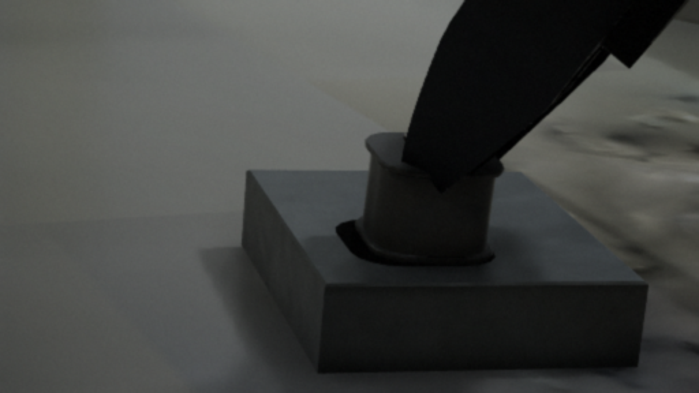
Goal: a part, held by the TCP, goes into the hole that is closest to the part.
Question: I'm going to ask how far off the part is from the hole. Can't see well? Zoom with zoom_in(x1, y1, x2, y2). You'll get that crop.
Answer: zoom_in(250, 43, 600, 393)
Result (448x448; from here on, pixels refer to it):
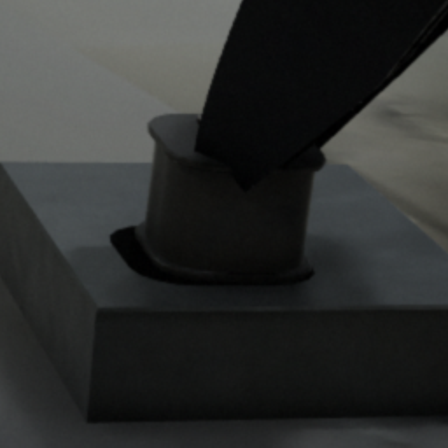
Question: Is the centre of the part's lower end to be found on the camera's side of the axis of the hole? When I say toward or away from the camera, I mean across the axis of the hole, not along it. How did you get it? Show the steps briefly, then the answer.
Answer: Leading end at x=221, y=252, hole at x=210, y=254
Gap along the axis ≈ 1.2 mm
Pushed straight in, it lands at x=220, y=259
Its miss has a component of 4.5 px towards the camera
Scale that way ≈ 1.85 px/mm
Offset = 4.5 / 1.85 = 2.4 mm
Answer: yes
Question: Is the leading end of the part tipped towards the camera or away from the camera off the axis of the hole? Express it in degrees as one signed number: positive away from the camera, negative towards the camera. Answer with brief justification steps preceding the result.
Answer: If it were straight, the part would be seen about 72° from end-on
It's seen about 70° from end-on
Its rear end leans 72 - 70 = 2° towards the camera, so its leading end points away from the camera
Answer: 2
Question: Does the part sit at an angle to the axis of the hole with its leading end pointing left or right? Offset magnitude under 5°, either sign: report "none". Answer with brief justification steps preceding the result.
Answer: Leading end at x=221, y=252
10 mm back along its center line: x=228, y=196
If it were straight, that would be at x=227, y=195
The difference has a component of 1.8 px right
At about 6.05 px/mm, that's 1.8 / 6.05 = 0.3 mm
Its rear end leans asin(0.3 / 10) = 2° that way, so its leading end points left
Answer: none
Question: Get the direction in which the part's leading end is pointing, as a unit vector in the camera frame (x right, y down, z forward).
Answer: [-0.11, 0.94, 0.32]
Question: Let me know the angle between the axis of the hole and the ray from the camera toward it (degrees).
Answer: 72
